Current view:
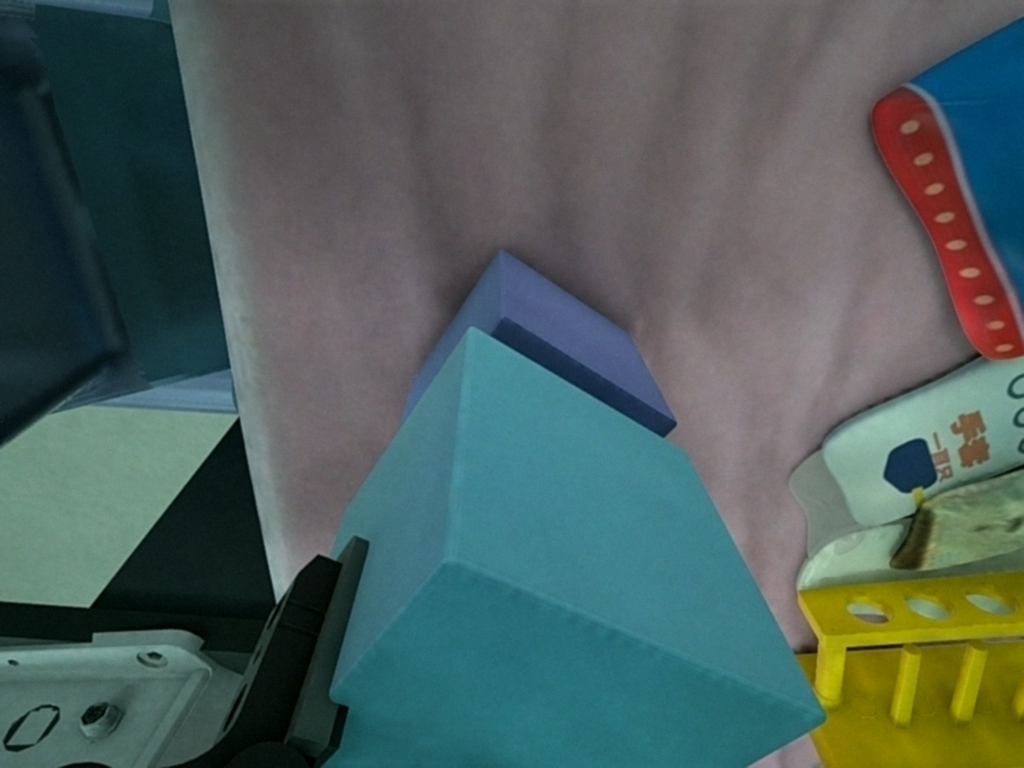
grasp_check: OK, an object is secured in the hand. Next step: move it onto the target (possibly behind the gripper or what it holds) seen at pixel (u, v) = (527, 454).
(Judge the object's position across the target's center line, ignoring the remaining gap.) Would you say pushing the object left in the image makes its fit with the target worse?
Yes
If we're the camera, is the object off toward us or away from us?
toward us
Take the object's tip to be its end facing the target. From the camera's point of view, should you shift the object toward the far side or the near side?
The far side
